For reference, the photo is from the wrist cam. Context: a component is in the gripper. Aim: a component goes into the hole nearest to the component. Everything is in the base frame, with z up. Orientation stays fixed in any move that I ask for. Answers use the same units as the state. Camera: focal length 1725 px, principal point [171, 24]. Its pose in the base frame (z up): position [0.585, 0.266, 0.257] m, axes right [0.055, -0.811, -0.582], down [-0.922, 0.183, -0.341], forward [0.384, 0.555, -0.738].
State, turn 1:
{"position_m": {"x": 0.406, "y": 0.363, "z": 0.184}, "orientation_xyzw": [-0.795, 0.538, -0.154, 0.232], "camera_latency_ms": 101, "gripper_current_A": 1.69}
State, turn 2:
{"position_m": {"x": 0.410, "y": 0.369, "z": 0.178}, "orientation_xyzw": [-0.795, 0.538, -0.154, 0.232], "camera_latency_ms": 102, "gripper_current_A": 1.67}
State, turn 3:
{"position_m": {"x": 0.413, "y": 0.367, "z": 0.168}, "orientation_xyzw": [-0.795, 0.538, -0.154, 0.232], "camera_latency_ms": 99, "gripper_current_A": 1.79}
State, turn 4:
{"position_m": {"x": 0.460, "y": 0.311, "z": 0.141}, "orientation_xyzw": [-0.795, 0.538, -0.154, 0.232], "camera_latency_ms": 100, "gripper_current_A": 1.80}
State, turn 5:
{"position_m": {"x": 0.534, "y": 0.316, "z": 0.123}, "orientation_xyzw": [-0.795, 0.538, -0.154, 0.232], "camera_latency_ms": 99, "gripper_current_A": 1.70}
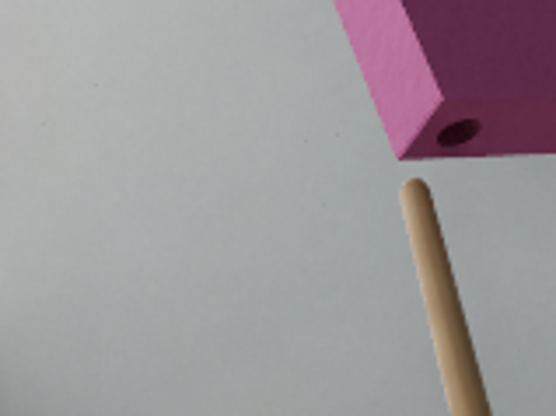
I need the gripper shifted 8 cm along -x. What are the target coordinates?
{"x": 0.454, "y": 0.316, "z": 0.123}
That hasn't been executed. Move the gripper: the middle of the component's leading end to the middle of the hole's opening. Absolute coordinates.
{"x": 0.541, "y": 0.311, "z": 0.119}
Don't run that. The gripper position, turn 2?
{"x": 0.410, "y": 0.369, "z": 0.178}
